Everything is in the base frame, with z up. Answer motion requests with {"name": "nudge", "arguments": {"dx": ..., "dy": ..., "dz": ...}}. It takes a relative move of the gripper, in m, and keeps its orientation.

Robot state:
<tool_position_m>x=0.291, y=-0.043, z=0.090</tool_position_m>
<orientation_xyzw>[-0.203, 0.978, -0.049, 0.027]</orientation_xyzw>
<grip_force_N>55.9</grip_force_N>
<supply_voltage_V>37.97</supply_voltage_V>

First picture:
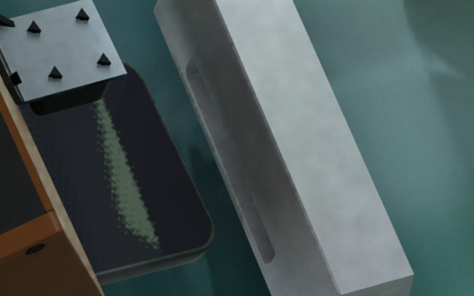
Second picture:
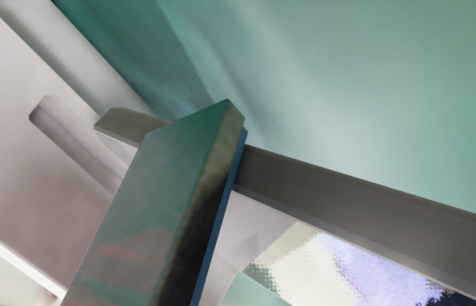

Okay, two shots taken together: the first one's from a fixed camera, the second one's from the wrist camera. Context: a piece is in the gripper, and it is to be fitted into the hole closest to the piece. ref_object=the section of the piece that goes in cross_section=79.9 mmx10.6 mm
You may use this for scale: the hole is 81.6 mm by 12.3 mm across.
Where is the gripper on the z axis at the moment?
0.090
